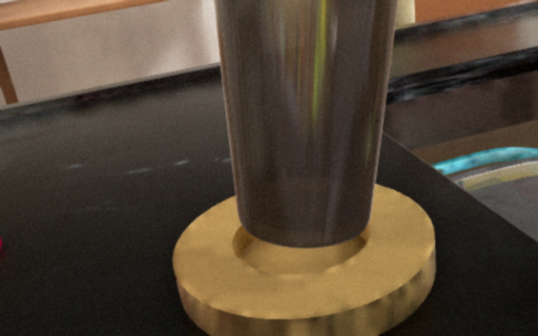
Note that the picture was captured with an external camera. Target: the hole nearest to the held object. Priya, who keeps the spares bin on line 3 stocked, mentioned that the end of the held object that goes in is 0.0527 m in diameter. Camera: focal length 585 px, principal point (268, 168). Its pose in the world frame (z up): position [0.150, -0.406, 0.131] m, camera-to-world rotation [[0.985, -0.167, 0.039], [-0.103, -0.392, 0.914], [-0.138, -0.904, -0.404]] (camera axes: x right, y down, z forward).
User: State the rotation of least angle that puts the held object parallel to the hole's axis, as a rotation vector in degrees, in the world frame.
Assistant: [1, -7, 0]
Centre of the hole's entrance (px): (300, 233)
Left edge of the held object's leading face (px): (239, 218)
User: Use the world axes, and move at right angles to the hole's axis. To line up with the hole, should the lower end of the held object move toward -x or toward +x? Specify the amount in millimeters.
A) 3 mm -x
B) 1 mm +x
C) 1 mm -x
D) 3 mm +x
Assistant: A
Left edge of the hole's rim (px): (232, 242)
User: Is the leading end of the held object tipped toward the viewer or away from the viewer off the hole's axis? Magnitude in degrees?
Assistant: 1 degree toward
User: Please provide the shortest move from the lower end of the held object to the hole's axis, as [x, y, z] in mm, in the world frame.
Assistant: [-2.6, -4.7, 0.0]
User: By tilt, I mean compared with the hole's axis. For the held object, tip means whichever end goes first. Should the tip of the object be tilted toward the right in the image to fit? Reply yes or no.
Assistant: yes
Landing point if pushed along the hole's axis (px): (305, 226)
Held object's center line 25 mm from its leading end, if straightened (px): (296, 159)
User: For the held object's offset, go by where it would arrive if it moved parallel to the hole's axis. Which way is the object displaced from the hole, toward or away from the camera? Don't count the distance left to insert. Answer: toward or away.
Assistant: away
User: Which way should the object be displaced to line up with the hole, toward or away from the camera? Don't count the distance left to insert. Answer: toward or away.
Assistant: toward
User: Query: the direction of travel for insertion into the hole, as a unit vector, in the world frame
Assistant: [0.00, 0.00, -1.00]
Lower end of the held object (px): (303, 217)
